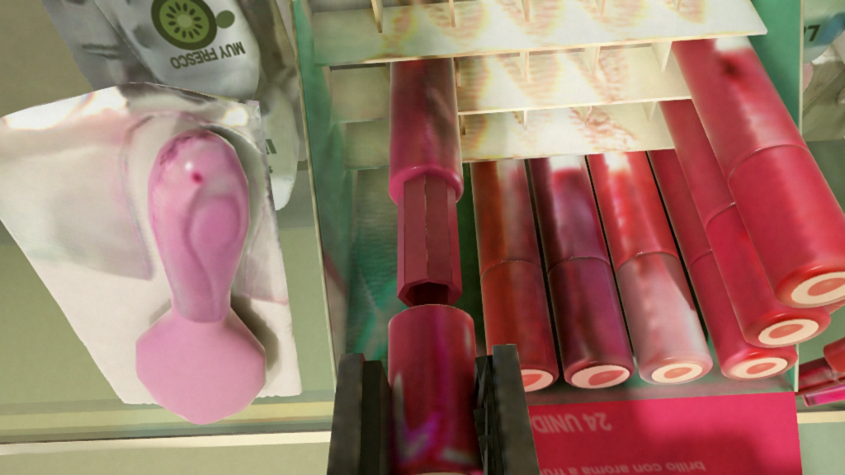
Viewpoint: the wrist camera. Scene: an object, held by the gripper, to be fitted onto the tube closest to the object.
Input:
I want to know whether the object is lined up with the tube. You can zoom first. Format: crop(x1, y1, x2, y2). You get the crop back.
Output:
crop(310, 165, 620, 475)
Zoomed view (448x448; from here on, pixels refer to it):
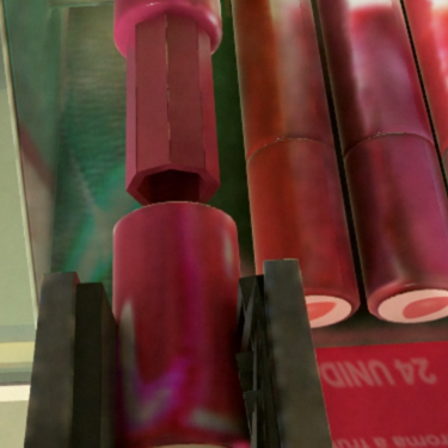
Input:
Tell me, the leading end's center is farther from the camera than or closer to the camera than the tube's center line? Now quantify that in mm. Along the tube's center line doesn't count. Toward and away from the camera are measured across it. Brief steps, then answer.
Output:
Leading end at (174, 229), tube at (172, 188)
Gap along the axis ≈ 4.6 mm
Pushed straight on, it lands at (173, 200)
Its miss has a component of 12.4 px farther from the camera
Scale that way ≈ 3.6 px/mm
Offset = 12.4 / 3.6 = 3.4 mm
Answer: Farther, 3.4 mm
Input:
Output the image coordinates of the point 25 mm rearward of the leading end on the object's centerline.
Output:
(182, 414)
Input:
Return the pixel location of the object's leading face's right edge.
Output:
(236, 227)
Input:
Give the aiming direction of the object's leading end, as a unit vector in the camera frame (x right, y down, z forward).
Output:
[-0.03, -0.81, 0.58]
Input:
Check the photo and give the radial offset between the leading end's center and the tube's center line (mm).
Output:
3.4 mm
